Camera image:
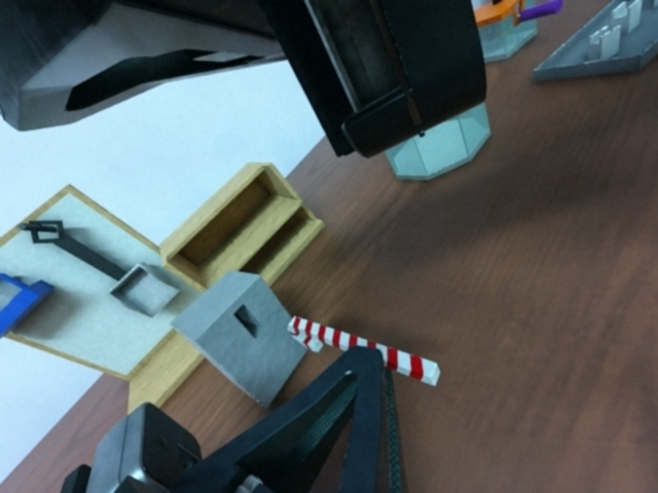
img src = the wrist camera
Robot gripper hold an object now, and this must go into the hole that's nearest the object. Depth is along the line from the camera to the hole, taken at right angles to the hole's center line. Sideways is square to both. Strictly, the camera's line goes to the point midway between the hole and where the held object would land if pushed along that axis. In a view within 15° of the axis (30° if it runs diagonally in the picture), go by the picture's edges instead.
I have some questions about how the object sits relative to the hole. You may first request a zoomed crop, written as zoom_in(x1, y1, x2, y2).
zoom_in(230, 230, 470, 470)
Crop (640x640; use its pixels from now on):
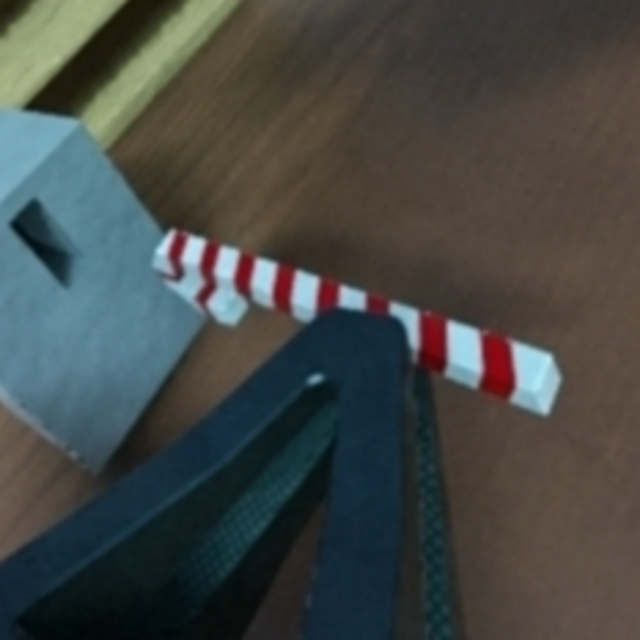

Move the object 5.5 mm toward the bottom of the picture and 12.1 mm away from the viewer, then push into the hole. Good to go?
No. That move goes the wrong way. Shift the object 5.5 mm toward the bottom of the picture and 12.1 mm toward the viewer. Then slide it straight in.

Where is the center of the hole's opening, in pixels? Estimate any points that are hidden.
[51, 244]

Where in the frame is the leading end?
[167, 264]

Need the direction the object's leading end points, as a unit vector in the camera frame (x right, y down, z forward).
[-0.71, -0.02, 0.70]

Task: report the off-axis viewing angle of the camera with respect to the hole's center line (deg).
33.5

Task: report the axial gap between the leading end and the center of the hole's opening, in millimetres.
33.0

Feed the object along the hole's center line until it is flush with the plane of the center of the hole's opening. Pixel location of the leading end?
[93, 237]

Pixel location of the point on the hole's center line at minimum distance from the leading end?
[123, 273]
